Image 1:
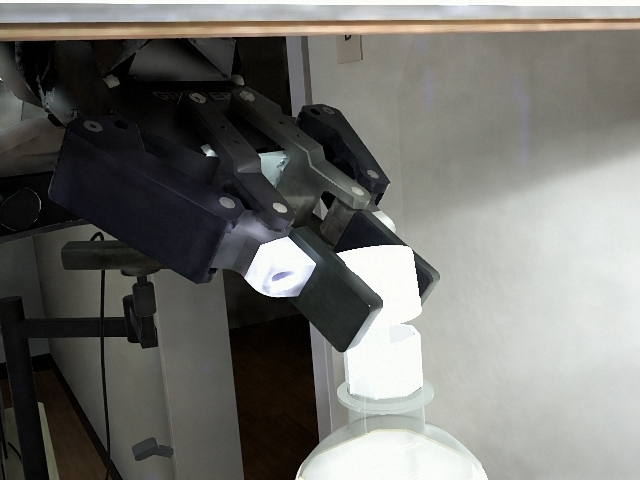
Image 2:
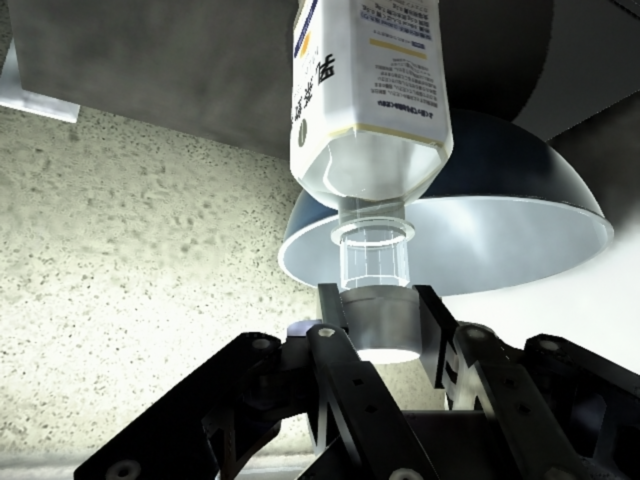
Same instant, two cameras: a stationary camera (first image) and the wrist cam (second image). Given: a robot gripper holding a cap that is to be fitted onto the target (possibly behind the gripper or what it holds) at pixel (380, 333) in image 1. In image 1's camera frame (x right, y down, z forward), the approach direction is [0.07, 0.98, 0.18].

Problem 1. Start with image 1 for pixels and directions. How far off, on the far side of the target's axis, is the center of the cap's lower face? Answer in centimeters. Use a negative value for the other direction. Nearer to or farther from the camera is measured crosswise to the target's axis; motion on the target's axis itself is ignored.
0.11

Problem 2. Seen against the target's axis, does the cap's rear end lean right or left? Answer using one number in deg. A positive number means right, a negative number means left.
-4

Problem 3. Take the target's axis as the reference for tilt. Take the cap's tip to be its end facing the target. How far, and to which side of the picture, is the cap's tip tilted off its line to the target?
4° to the right

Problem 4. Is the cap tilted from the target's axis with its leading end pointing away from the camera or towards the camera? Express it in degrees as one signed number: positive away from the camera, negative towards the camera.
-3
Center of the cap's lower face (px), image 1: (374, 316)
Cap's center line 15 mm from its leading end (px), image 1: (368, 272)
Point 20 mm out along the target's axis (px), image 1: (376, 275)
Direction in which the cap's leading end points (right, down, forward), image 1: [0.14, 0.98, 0.13]
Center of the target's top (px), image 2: (374, 284)
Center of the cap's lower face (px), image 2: (376, 298)
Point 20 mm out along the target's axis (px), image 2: (376, 337)
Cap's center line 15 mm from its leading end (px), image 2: (378, 338)
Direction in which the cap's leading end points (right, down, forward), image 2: [0.00, -0.90, 0.43]
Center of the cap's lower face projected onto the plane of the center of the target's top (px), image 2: (375, 283)
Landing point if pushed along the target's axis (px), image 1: (375, 332)
